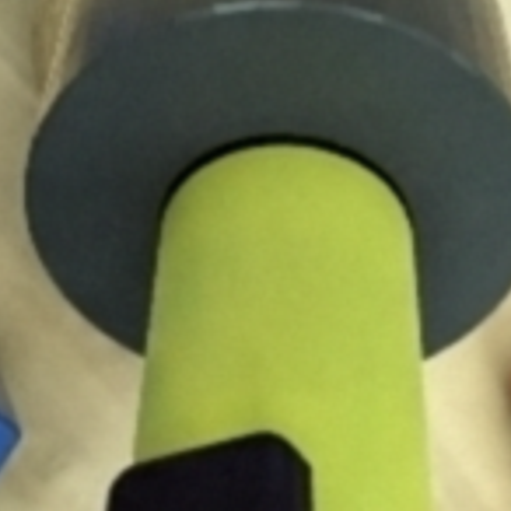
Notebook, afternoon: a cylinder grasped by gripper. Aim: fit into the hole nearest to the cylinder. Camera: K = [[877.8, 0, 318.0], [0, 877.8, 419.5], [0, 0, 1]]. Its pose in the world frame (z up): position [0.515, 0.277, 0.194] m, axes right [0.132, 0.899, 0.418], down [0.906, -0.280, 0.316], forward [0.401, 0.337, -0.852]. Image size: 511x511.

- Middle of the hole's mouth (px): (286, 244)
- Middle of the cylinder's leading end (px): (287, 245)
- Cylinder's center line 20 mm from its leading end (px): (286, 349)
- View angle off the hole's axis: 44 degrees
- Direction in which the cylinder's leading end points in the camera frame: [-0.01, -0.83, 0.55]
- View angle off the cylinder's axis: 45 degrees

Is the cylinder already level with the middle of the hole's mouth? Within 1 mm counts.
Yes
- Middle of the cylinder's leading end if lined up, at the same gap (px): (286, 245)
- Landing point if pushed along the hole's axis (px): (287, 244)
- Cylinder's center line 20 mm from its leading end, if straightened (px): (286, 348)

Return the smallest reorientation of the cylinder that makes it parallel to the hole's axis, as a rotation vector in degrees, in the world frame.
[0, -1, 0]

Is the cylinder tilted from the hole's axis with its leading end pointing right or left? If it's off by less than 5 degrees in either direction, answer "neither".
neither

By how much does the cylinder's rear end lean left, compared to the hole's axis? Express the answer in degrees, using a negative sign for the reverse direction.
0

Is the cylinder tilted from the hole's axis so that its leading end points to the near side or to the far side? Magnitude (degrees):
1 degree to the near side

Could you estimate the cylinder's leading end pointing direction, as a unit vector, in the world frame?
[-0.54, 0.41, -0.74]

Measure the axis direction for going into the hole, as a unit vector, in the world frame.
[-0.52, 0.41, -0.75]
